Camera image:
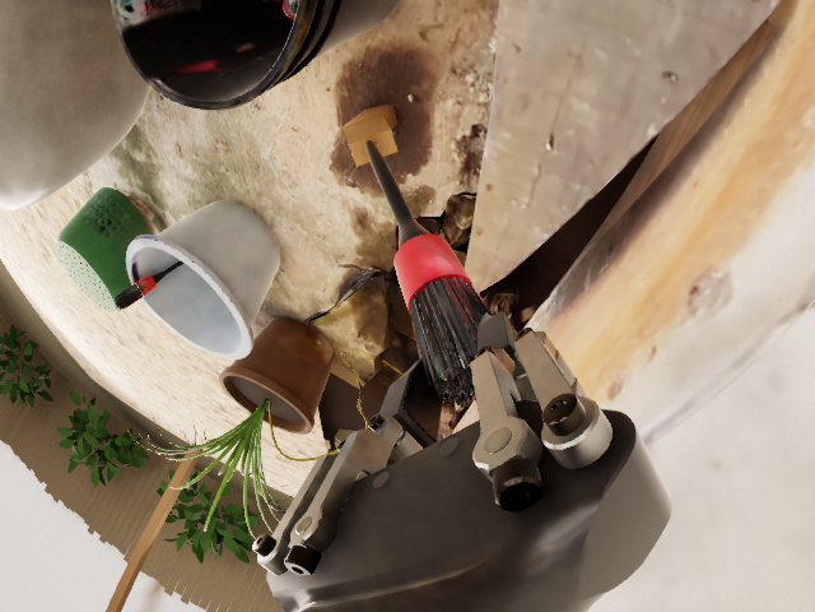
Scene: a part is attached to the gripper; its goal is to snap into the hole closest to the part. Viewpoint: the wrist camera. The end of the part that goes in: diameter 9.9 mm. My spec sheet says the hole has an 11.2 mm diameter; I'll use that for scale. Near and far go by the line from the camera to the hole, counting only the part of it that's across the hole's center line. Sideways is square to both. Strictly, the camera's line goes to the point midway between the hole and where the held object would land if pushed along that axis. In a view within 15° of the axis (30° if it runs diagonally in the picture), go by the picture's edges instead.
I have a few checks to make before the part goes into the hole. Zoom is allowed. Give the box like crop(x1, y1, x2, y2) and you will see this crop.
crop(290, 80, 420, 210)
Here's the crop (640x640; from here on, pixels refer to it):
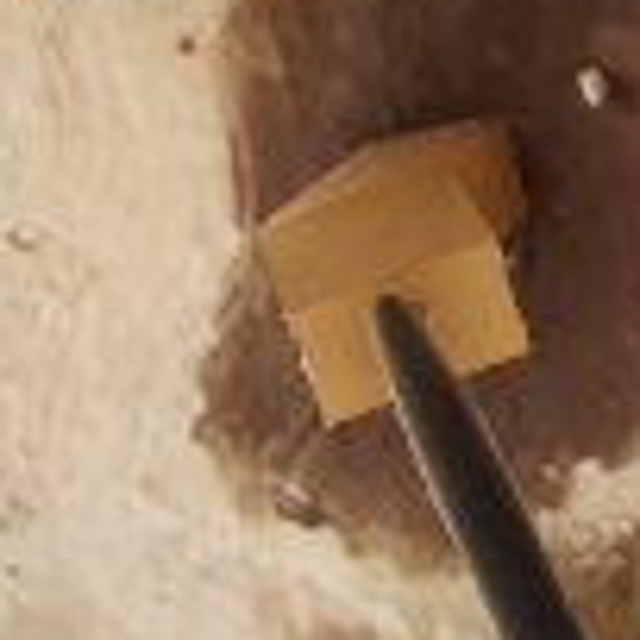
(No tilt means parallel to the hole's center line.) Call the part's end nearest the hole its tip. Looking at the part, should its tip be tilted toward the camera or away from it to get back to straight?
away
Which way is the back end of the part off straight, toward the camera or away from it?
Away from the camera, by 3.8°.
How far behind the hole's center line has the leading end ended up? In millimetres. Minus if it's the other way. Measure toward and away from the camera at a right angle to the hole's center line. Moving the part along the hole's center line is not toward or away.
-7
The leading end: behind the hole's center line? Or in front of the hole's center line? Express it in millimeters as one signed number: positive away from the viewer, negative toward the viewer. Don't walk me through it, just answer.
-7
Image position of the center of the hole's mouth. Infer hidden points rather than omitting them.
(400, 329)
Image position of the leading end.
(385, 302)
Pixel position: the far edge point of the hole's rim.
(414, 356)
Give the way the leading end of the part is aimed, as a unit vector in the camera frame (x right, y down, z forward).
[-0.27, -0.74, 0.62]
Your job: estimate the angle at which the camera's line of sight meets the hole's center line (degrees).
24.1°
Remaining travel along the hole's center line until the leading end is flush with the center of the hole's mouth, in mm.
Unclear at this size: roughly 0 to 29 mm. A closer look would help.
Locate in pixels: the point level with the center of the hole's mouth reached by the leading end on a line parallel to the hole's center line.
(381, 294)
